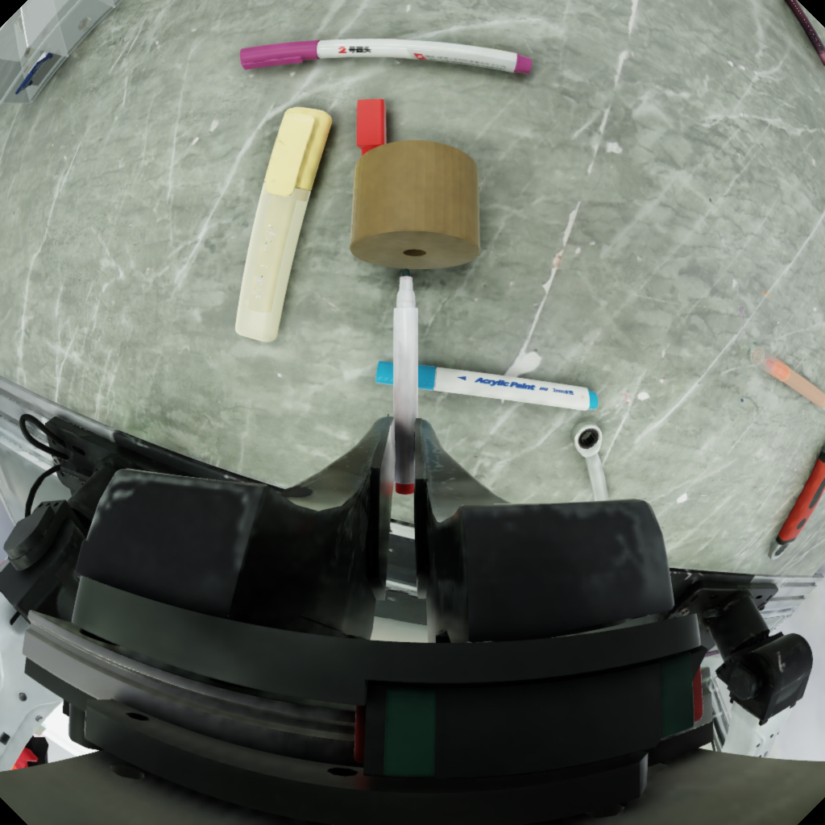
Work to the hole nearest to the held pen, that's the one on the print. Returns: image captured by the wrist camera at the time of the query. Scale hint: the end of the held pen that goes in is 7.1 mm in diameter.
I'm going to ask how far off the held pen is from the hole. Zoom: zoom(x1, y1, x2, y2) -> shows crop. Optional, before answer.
zoom(360, 240, 480, 360)
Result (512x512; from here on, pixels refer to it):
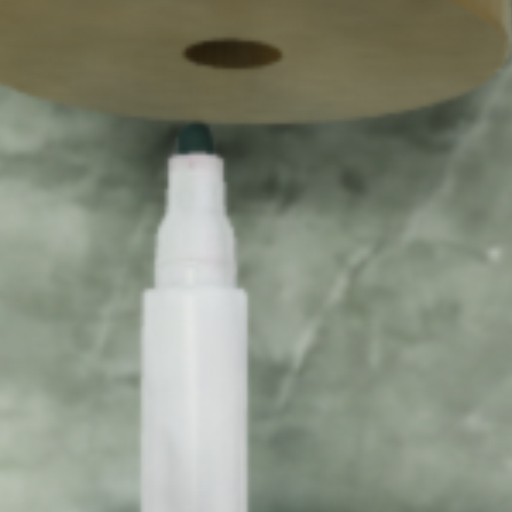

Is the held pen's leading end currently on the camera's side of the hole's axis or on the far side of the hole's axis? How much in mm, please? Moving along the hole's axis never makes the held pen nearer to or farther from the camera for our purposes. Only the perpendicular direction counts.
Far side, 2.1 mm

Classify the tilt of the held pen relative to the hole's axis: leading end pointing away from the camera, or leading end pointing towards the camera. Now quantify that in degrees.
Towards, 1°
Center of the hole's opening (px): x=232, y=54
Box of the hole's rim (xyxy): [183, 39, 282, 68]
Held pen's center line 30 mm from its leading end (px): x=194, y=453
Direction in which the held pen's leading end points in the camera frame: [0.00, -0.99, -0.12]
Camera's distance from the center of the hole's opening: 15.1 cm
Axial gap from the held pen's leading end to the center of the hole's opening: 5.9 mm
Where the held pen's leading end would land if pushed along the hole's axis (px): x=197, y=60
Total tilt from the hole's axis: 2°
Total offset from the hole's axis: 3.8 mm
